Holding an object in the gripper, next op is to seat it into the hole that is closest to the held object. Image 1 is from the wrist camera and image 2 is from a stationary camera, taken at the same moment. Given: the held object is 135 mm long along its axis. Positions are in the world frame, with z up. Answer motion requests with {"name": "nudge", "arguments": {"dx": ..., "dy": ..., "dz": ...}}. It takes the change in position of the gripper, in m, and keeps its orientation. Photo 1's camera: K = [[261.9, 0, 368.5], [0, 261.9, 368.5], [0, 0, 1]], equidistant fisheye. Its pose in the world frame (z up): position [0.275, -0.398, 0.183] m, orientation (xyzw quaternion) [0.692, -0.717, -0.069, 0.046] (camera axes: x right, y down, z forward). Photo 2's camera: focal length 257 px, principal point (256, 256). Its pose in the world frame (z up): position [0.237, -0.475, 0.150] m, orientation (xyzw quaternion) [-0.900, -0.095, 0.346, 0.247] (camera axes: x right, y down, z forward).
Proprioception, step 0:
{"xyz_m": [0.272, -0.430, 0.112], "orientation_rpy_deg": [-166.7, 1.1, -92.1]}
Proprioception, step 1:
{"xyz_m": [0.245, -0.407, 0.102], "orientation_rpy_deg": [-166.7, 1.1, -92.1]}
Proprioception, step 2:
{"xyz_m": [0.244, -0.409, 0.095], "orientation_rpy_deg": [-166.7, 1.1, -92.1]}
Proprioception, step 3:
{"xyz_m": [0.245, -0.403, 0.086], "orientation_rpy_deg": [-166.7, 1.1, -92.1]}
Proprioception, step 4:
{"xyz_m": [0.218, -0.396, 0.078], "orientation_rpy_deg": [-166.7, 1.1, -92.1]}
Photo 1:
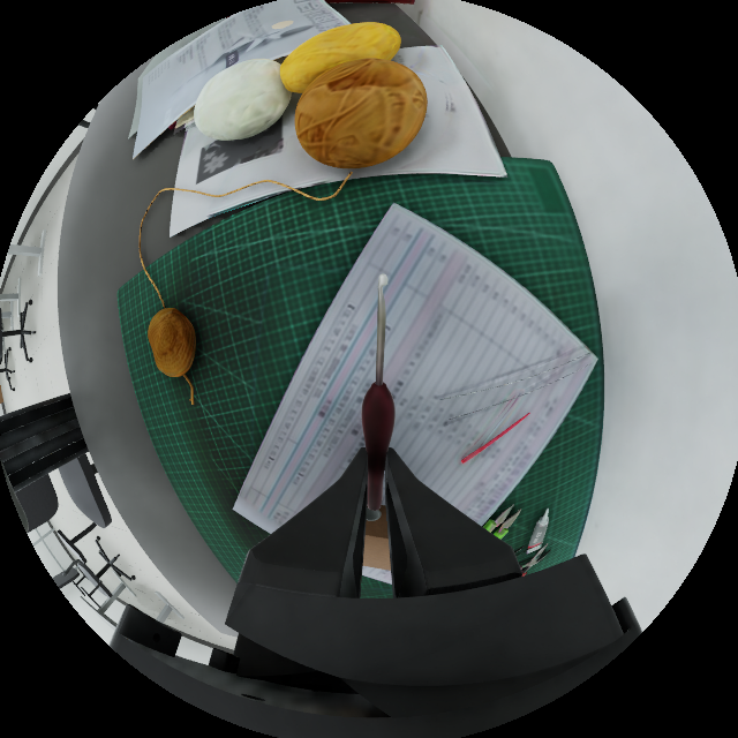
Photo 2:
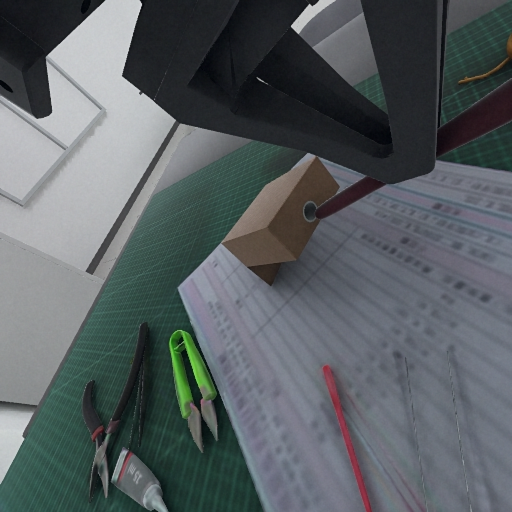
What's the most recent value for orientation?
[-166.7, 1.1, -92.1]

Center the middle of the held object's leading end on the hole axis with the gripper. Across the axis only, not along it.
{"name": "nudge", "arguments": {"dx": -0.001, "dy": 0.002, "dz": 0.002}}
